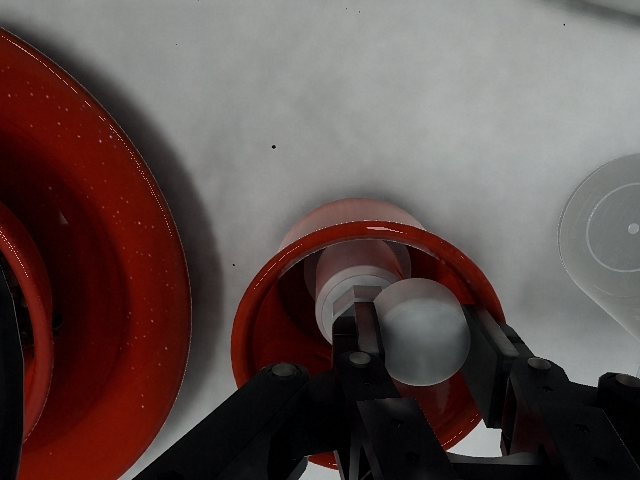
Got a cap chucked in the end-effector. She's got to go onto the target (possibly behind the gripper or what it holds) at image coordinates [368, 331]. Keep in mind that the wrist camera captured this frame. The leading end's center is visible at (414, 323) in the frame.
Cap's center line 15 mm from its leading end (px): (423, 345)
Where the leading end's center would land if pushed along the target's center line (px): (411, 315)
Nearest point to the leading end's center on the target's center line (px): (369, 340)
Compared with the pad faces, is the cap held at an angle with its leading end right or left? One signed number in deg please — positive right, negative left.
0
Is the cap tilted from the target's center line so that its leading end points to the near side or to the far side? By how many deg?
Near side, 1°
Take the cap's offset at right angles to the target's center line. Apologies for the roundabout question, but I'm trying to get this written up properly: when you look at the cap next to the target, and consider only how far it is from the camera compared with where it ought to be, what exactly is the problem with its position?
It's too close to the camera
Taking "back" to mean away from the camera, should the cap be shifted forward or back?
back
